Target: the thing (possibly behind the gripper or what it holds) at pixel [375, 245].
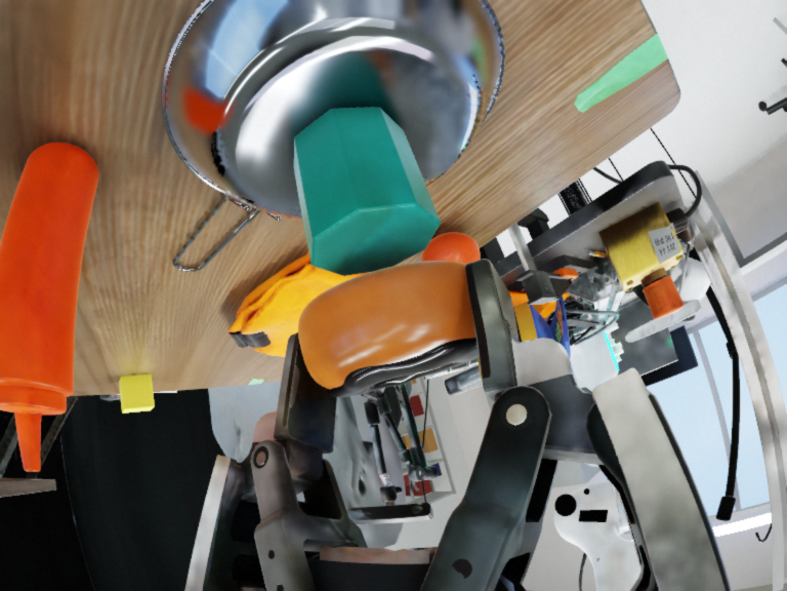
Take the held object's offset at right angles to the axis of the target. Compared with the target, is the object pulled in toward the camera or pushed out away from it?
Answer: Pushed out

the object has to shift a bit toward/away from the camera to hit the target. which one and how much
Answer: toward, 14.8 mm

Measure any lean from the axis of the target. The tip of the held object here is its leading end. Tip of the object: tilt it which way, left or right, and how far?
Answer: 2° to the left

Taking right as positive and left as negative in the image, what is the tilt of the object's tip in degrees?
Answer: 2°

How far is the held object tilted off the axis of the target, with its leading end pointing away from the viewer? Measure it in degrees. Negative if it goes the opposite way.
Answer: -5

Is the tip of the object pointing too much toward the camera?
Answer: Yes
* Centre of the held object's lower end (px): [386, 292]
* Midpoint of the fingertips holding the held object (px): [393, 306]
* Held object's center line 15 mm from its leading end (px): [397, 337]
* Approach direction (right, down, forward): [-0.26, -0.91, 0.33]
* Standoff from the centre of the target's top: 9.7 mm
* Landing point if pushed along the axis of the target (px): [378, 265]
